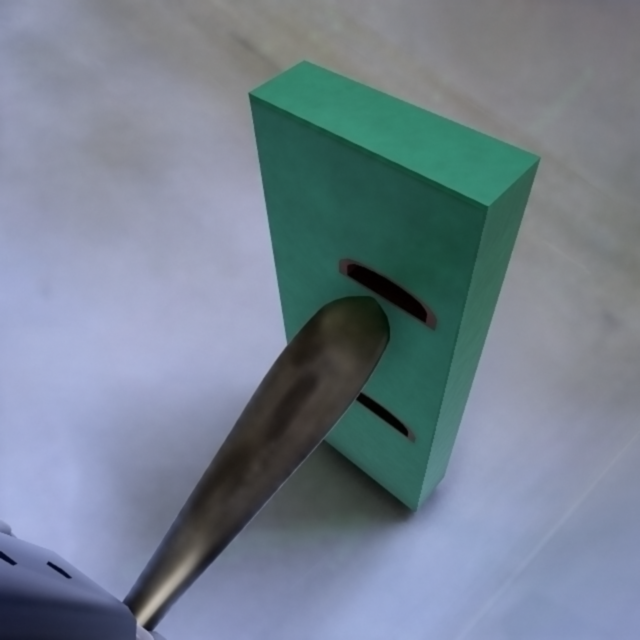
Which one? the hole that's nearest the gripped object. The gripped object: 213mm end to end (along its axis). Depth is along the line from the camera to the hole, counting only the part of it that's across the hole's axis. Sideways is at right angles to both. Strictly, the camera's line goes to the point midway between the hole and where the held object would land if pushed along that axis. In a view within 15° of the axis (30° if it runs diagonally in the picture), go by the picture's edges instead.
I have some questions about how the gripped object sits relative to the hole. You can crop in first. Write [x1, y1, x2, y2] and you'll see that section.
[80, 150, 470, 540]
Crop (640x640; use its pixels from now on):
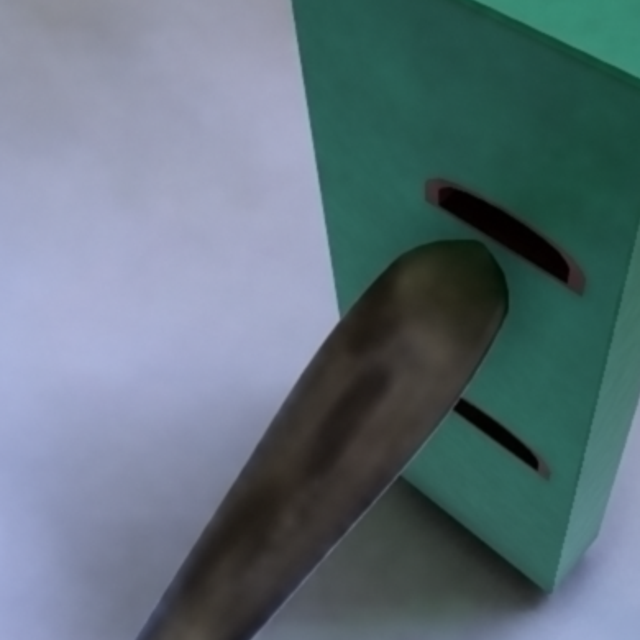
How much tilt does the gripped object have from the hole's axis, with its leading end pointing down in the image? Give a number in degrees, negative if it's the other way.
-10
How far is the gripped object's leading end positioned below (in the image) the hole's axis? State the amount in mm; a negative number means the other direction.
-0.5
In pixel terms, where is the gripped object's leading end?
(478, 244)
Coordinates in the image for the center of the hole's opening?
(501, 227)
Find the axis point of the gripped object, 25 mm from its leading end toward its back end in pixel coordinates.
(385, 374)
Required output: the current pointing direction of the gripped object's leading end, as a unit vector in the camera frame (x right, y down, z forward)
[0.55, -0.74, 0.40]
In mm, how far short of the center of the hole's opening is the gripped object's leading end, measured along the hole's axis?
5.1 mm
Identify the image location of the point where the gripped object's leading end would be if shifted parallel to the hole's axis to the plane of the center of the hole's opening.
(499, 224)
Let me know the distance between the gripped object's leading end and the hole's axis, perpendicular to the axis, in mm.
0.5
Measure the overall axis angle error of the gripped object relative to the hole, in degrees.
11
